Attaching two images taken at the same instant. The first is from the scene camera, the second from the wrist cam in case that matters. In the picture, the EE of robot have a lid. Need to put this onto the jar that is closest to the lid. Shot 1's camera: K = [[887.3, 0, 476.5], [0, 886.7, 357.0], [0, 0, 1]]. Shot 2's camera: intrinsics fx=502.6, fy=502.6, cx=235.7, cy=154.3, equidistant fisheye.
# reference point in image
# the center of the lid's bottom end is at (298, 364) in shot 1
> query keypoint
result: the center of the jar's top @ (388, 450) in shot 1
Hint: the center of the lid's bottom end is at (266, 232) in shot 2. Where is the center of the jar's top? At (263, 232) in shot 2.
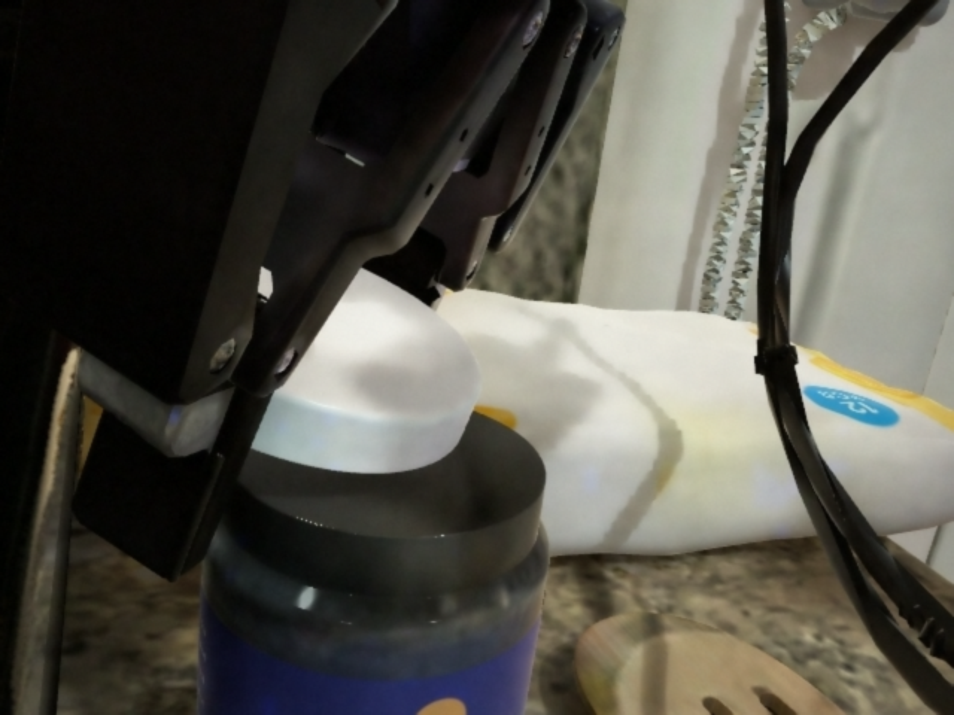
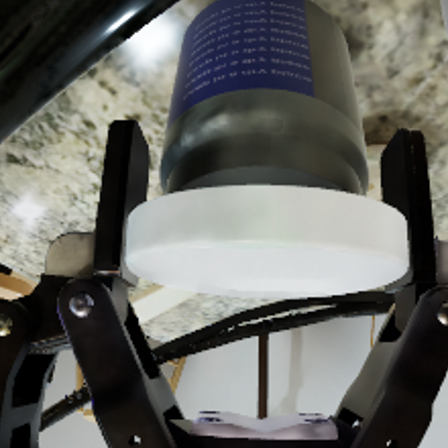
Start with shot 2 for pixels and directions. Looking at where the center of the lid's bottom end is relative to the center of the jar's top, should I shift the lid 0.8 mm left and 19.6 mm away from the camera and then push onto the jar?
No. Swing the lid's back end 17 degrees towards the camera, pivoting on its leading end. Then make that move, and push it straight on.
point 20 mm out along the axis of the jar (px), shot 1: (398, 348)
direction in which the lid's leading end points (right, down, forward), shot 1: [-0.39, 0.84, 0.38]
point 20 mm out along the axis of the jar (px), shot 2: (261, 296)
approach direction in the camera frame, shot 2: [0.06, -0.76, 0.65]
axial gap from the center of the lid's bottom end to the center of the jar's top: 12.4 mm
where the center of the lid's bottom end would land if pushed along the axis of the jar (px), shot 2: (268, 190)
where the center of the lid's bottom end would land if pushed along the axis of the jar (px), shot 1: (294, 425)
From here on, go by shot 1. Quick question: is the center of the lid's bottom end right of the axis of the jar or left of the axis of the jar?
left
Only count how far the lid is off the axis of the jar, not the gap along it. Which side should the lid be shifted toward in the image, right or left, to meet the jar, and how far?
Right, 17.7 mm
